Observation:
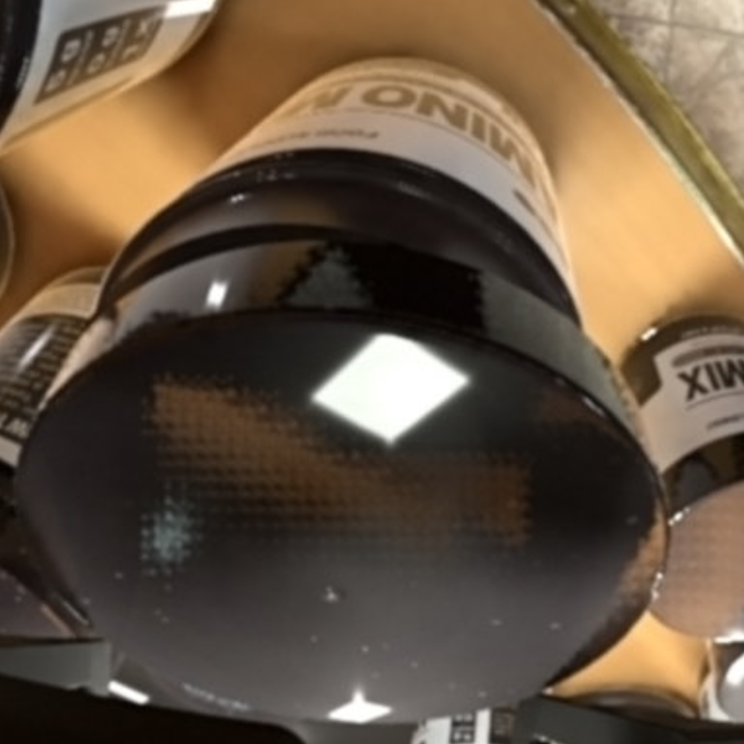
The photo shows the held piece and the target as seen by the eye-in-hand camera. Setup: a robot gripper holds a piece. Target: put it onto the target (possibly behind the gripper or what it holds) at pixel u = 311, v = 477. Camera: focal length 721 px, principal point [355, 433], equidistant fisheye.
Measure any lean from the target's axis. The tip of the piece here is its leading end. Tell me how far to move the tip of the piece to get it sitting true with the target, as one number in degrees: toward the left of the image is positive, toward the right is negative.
-6°
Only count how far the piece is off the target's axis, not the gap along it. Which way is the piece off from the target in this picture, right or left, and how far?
Right, 8 mm
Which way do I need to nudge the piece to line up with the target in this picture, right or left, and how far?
Left, 8 mm
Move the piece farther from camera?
Yes
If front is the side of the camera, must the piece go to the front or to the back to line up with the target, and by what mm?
To the back, 2 mm.
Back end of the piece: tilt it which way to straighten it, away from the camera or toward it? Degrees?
Toward the camera, 4°
